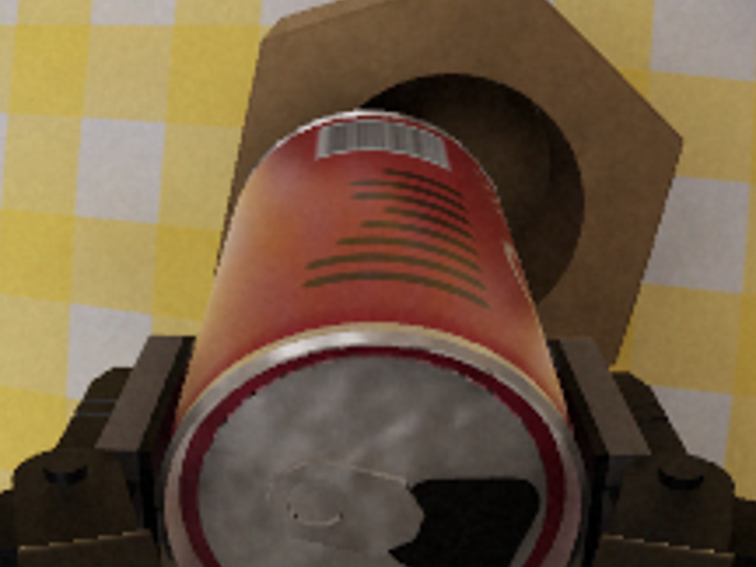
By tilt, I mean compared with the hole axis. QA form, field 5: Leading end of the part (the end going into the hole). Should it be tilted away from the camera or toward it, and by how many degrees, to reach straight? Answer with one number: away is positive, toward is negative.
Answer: 6°
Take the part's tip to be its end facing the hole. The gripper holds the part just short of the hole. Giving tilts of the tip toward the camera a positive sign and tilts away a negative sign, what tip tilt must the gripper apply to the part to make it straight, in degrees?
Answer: -6°
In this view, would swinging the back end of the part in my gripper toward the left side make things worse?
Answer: Yes
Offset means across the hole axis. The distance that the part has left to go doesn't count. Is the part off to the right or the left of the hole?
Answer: It's off to the left.
